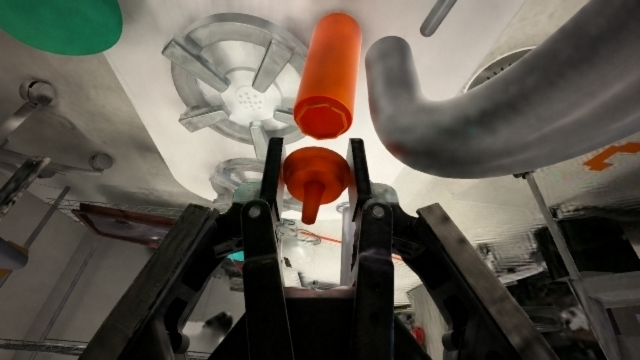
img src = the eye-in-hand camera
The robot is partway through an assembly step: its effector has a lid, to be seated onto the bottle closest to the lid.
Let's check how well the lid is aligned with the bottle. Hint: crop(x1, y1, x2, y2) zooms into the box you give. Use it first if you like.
crop(240, 70, 450, 280)
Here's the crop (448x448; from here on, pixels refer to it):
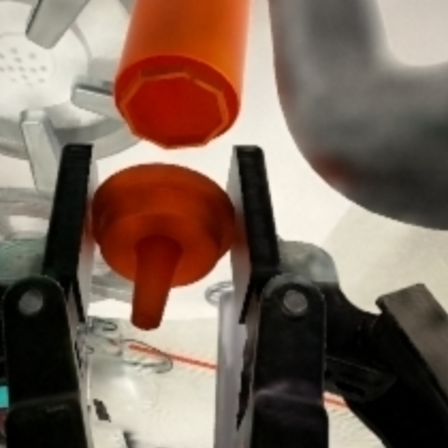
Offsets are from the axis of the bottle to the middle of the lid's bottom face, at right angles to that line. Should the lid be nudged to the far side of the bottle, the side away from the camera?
No
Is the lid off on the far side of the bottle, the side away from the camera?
Yes
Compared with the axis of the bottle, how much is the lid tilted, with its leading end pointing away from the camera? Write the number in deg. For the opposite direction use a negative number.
10
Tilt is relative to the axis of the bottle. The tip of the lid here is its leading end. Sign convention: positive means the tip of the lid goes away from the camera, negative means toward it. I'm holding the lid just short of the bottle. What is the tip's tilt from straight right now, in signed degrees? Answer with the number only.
10
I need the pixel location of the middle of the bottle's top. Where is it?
(173, 114)
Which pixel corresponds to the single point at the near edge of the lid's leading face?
(168, 160)
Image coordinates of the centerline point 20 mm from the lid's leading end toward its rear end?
(157, 280)
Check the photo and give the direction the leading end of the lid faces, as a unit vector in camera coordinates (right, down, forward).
[0.05, -0.73, 0.68]
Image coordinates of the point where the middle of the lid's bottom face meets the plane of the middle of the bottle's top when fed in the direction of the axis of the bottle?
(172, 121)
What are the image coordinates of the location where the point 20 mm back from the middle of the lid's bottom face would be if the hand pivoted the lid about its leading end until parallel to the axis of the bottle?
(155, 289)
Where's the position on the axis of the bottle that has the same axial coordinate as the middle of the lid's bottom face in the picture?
(164, 209)
